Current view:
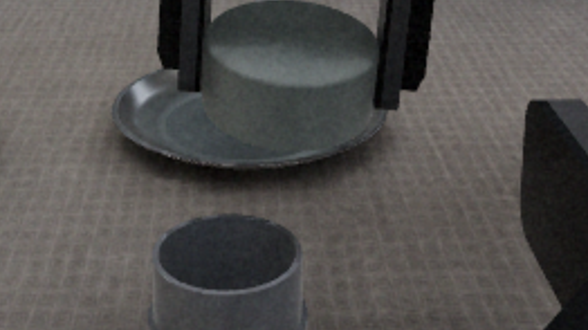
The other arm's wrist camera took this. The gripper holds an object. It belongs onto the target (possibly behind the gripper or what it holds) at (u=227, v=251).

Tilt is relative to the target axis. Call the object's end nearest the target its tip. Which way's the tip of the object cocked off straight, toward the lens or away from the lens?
Away
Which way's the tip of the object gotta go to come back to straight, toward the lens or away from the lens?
Toward
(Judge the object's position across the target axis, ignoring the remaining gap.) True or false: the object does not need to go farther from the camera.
True
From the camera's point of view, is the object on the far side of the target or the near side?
The far side
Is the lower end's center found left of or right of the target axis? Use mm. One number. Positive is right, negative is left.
18.2
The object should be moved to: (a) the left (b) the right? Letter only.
a
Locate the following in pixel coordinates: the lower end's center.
(286, 101)
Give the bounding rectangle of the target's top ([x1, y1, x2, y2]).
[151, 214, 300, 293]
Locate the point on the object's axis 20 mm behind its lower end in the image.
(291, 44)
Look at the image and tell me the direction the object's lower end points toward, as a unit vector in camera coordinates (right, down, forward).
[-0.06, 0.90, 0.42]
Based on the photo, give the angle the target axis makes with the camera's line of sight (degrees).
58.9 degrees
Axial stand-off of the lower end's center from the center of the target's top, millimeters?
41.5 mm
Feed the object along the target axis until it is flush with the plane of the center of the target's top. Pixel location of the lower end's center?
(286, 224)
